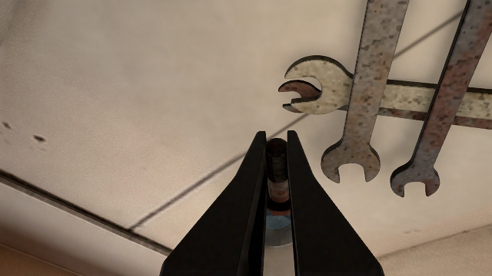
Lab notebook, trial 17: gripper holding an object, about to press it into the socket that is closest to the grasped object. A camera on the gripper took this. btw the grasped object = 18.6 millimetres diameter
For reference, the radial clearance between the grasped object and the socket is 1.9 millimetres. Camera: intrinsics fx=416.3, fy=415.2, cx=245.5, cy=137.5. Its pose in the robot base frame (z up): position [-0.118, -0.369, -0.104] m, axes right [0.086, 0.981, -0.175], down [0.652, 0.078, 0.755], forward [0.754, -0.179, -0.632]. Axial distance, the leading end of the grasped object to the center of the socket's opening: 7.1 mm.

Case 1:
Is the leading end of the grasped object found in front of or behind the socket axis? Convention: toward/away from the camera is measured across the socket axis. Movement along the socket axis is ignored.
in front
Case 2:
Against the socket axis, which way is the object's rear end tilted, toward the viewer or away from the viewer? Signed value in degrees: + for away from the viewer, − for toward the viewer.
-1
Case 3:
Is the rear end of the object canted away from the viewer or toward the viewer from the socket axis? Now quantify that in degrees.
toward, 1°
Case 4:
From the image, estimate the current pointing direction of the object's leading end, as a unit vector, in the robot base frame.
[1.00, 0.02, -0.02]
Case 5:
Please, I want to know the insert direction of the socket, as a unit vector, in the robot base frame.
[1.00, 0.00, 0.00]
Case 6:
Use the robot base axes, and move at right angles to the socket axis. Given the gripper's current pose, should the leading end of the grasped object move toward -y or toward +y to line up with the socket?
-y
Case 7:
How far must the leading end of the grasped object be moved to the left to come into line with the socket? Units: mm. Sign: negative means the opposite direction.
+4
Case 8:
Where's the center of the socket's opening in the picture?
[273, 208]
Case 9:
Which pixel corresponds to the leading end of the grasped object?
[280, 203]
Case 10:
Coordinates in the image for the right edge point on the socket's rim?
[297, 207]
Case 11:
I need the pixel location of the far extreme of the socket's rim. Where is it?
[272, 188]
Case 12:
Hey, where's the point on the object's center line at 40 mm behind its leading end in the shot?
[276, 151]
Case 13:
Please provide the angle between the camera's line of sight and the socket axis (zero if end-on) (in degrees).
31°
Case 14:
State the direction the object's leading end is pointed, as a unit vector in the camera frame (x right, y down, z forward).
[0.11, 0.64, 0.76]
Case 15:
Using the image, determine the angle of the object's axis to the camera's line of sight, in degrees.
31°
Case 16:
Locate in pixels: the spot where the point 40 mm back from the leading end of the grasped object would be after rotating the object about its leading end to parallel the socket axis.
[278, 149]
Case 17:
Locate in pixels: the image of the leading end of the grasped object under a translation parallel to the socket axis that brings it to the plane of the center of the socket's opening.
[281, 211]
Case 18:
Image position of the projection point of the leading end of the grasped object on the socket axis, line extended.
[272, 200]
